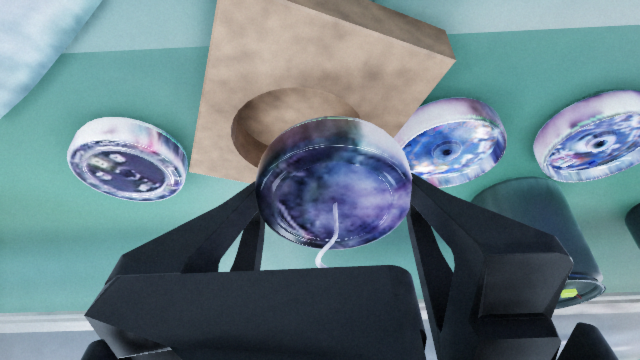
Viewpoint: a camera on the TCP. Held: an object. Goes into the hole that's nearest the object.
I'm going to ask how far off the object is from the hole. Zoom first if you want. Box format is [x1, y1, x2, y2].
[200, 0, 530, 330]
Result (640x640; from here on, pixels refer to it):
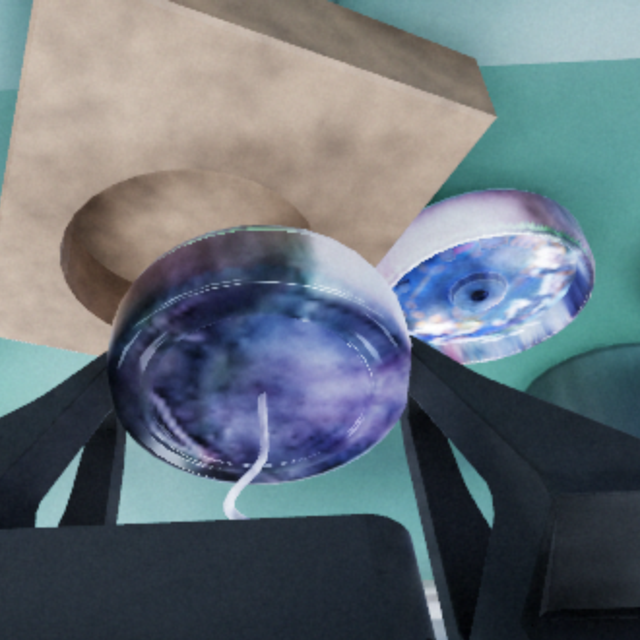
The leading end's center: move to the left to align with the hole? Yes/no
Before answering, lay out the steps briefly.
Leading end at (257, 340), hole at (191, 269)
Gap along the axis ≈ 31.7 mm
Pushed straight in, it lands at (252, 237)
Its miss has a component of 61.8 px to the right
Scale that way ≈ 3.92 px/mm
Offset = 61.8 / 3.92 = 15.8 mm
So: yes
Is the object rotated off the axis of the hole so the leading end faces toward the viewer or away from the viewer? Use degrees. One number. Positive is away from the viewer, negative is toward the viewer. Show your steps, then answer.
If it were straight, the object would be seen about 54° from end-on
It's seen about 43° from end-on
Its tail end leans 54 - 43 = 11° toward the viewer, so its leading end points away from the viewer
So: 11
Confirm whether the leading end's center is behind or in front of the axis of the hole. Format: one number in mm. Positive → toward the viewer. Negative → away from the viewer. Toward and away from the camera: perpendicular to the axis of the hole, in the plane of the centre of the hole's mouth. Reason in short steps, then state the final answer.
Leading end at (257, 340), hole at (191, 269)
Gap along the axis ≈ 31.7 mm
Pushed straight in, it lands at (252, 237)
Its miss has a component of 31.4 px toward the viewer
Scale that way ≈ 2.69 px/mm
Offset = 31.4 / 2.69 = 11.7 mm
So: 11.7
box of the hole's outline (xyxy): [59, 169, 319, 344]
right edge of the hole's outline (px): (319, 268)
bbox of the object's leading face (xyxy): [117, 223, 397, 430]
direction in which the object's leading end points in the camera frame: [0.00, -0.69, 0.73]
